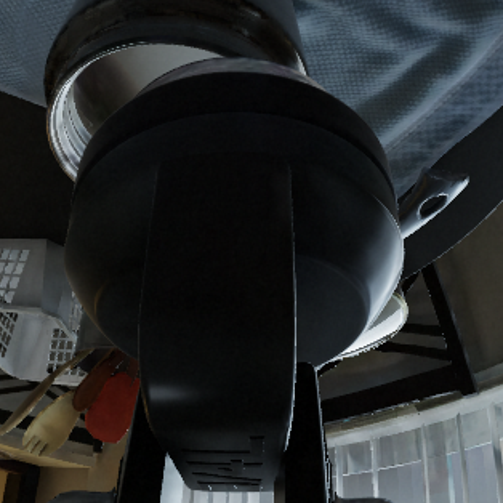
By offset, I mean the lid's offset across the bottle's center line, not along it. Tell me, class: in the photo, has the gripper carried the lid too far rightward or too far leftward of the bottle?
It has carried it too far rightward.

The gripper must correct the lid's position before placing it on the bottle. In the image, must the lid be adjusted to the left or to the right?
To the left

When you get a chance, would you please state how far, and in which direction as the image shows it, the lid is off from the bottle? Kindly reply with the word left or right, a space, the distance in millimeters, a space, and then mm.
right 18.4 mm

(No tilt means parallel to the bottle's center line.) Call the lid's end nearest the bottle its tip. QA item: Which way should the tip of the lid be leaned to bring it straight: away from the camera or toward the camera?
The tip should be leaned 8° toward the camera.
